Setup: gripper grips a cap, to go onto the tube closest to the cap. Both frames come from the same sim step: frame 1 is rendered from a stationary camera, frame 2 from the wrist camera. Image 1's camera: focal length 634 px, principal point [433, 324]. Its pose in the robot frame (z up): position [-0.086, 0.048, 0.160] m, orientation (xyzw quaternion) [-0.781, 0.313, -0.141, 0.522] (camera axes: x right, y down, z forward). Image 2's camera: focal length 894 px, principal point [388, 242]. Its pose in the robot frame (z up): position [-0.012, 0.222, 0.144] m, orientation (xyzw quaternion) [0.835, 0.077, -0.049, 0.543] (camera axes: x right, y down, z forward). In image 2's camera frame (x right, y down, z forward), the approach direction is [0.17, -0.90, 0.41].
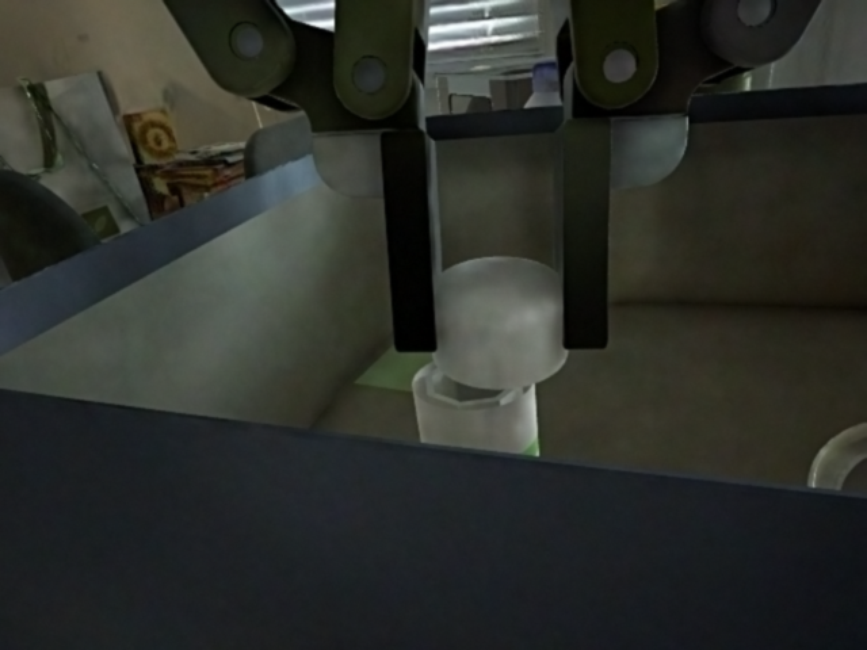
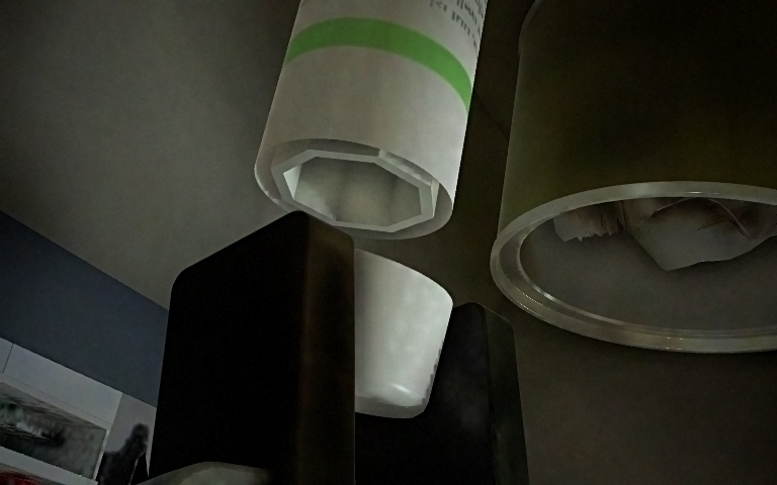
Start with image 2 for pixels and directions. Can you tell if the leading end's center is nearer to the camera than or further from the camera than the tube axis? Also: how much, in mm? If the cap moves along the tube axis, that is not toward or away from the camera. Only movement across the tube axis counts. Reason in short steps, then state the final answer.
Image 2: leading end at [354, 277], tube at [353, 194]
Image 1: leading end at [499, 350], tube at [472, 378]
Let g be the gap along the axis, d the offset away from image 2's camera, and s the offset to the right in image 2
s ≈ 2.0 mm
In image 2 it looks 9.6 mm out along the axis: 0.89 g + 0.45 d = 9.6
In image 1 it looks 4.8 mm out along the axis: 0.87 g - 0.39 d + 0.31 s = 4.8
Solving: g = 7.6 mm, d = 6.3 mm
Answer: 6.3 mm further
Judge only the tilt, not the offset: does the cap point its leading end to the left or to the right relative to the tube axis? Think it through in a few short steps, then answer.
Leading end at [354, 277]
10 mm back along its center line: [331, 359]
If it were straight, that would be at [338, 358]
The difference has a component of 6.6 px to the left
At about 8.8 px/mm, that's 6.6 / 8.8 = 0.7 mm
Its back end leans asin(0.7 / 10) = 4° that way, so its leading end points to the right
Answer: right
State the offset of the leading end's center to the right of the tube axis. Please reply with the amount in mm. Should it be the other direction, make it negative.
2.0
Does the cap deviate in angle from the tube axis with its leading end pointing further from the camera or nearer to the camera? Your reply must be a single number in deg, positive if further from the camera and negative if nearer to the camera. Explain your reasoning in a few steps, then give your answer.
If it were straight, the cap would be seen about 69° from end-on
It's seen about 75° from end-on
Its back end leans 75 - 69 = 6° further from the camera, so its leading end points nearer to the camera
Answer: -6
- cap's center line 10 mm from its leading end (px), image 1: [497, 303]
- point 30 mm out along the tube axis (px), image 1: [458, 230]
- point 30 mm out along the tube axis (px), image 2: [299, 453]
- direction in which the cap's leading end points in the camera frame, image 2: [0.25, -0.92, 0.30]
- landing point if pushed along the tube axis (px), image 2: [365, 219]
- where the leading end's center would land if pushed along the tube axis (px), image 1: [501, 385]
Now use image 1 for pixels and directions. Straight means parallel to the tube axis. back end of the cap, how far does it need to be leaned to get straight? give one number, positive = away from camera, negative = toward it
+8°
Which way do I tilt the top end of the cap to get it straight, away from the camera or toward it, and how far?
Away from the camera, 8 degrees
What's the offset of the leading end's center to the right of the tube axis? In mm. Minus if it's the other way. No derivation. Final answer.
5.5
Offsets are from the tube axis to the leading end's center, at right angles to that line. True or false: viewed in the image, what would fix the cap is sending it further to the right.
False
